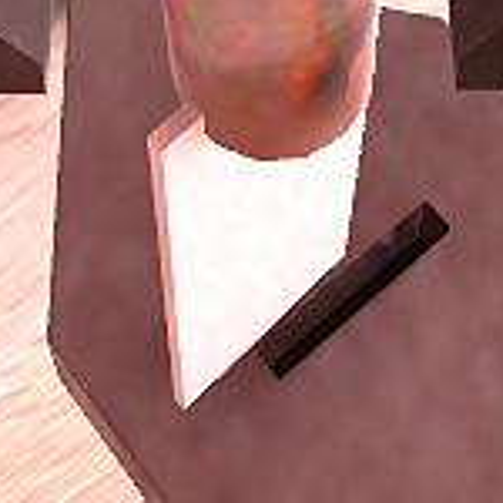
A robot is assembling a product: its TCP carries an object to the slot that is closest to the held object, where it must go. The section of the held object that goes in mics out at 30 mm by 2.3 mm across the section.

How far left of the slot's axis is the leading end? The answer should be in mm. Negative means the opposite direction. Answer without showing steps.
13
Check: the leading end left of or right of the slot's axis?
left
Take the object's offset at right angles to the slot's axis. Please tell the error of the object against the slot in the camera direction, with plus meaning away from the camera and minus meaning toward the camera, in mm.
-10 mm
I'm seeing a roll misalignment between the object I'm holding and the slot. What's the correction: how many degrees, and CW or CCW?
3° CW
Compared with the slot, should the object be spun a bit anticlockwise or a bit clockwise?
clockwise
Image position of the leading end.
(261, 324)
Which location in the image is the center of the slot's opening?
(354, 287)
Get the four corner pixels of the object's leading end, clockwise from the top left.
(174, 398), (335, 242), (345, 253), (184, 410)
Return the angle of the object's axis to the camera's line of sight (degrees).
16°
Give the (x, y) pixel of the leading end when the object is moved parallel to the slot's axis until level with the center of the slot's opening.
(262, 354)
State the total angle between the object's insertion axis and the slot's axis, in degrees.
1°
